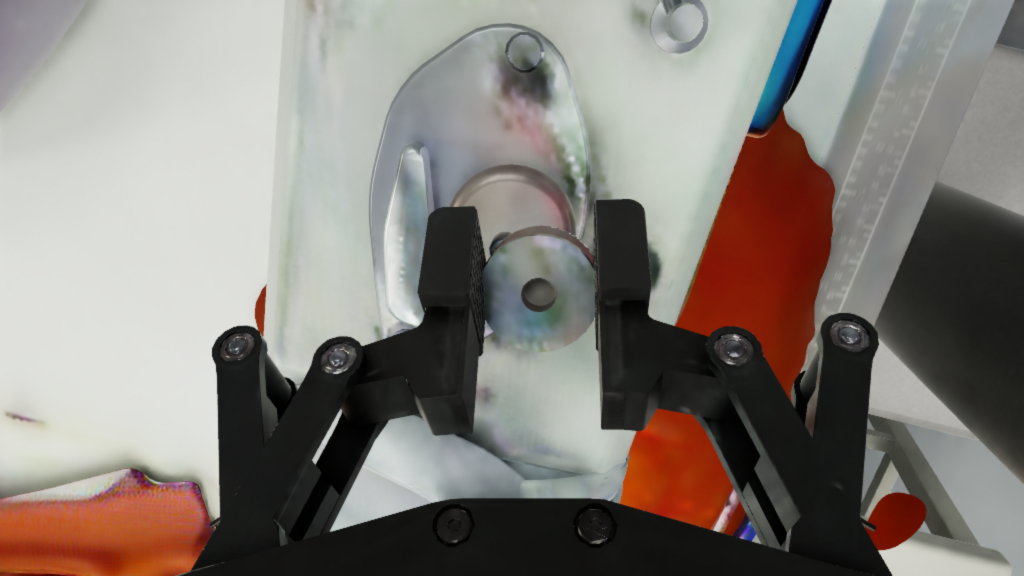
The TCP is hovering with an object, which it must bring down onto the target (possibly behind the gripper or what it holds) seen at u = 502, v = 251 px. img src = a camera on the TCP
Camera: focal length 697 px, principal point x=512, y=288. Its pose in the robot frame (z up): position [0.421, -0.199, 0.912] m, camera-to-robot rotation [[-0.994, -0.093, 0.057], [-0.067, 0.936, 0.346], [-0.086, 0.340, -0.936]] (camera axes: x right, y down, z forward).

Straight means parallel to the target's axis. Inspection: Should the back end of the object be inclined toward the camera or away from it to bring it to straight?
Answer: The back end should be inclined 4° away from the camera.
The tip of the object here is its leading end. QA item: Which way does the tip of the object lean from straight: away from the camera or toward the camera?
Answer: The tip leans 4° away from the camera.
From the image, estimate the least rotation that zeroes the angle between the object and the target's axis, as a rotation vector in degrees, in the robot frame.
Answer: [-4, -1, 0]
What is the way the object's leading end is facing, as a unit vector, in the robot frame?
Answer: [-0.01, 0.07, -1.00]
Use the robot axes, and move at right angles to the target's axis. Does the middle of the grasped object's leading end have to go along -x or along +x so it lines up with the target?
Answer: +x
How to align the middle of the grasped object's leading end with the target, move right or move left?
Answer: left
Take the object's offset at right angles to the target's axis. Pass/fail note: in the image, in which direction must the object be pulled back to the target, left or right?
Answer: Left
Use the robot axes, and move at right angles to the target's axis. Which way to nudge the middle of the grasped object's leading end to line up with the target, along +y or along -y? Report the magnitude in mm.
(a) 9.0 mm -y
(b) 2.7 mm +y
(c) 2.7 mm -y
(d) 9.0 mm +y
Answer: c
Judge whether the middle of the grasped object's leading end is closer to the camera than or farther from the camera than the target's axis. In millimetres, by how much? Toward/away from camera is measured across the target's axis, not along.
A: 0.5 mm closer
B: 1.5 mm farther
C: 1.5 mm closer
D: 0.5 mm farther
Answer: B
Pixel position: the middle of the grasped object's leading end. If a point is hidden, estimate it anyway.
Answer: x=541, y=282
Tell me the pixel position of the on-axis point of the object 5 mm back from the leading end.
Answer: x=540, y=290
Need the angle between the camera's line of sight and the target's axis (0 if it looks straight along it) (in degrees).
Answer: 18°
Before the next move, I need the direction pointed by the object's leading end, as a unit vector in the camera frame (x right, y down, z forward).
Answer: [0.09, -0.28, 0.96]
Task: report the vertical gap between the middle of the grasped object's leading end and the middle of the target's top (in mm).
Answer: 8.2 mm
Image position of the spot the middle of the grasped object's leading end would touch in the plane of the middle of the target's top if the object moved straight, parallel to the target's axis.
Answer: x=543, y=268
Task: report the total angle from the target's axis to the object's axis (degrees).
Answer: 4°
